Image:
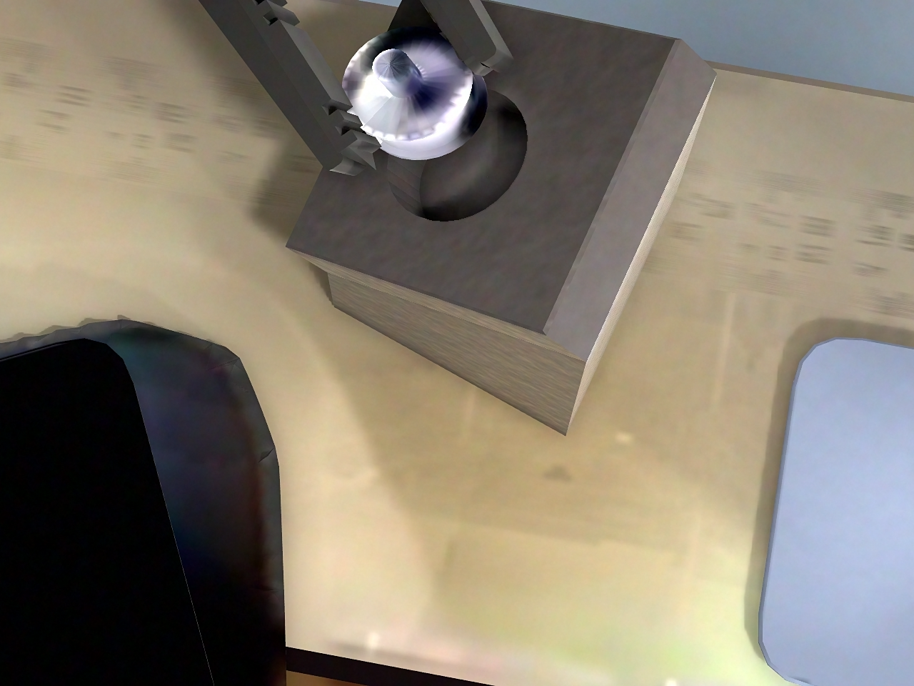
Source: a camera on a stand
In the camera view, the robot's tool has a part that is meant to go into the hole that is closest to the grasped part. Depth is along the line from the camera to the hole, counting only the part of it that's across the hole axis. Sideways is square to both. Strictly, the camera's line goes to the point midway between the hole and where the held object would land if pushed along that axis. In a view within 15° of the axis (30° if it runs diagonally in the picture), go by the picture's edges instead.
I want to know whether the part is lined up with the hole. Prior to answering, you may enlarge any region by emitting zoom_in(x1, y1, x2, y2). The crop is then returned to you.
zoom_in(260, 0, 570, 310)
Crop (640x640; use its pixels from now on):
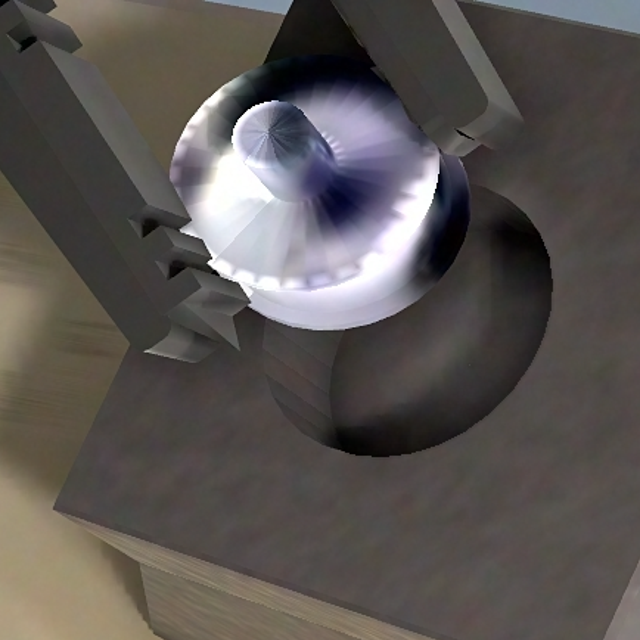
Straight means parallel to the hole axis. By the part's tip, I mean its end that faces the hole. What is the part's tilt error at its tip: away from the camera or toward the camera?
The tip is off by 9° away from the camera.
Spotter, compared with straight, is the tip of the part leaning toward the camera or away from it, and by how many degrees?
Away from the camera, 9°
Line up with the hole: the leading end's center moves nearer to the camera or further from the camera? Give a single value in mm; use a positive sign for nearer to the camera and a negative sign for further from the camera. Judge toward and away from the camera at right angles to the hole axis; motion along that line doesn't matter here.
11
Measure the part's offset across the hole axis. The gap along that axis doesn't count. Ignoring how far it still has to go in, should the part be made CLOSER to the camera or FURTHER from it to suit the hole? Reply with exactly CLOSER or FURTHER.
CLOSER
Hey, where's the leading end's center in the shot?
[338, 214]
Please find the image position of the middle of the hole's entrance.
[404, 316]
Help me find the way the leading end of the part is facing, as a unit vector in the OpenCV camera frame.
[0.40, 0.33, 0.85]
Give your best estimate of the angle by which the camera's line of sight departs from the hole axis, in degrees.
44 degrees
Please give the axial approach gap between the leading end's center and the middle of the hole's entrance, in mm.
3 mm
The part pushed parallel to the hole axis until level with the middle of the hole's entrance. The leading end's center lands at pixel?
[355, 227]
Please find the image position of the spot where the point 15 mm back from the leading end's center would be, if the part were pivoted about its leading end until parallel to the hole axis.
[232, 134]
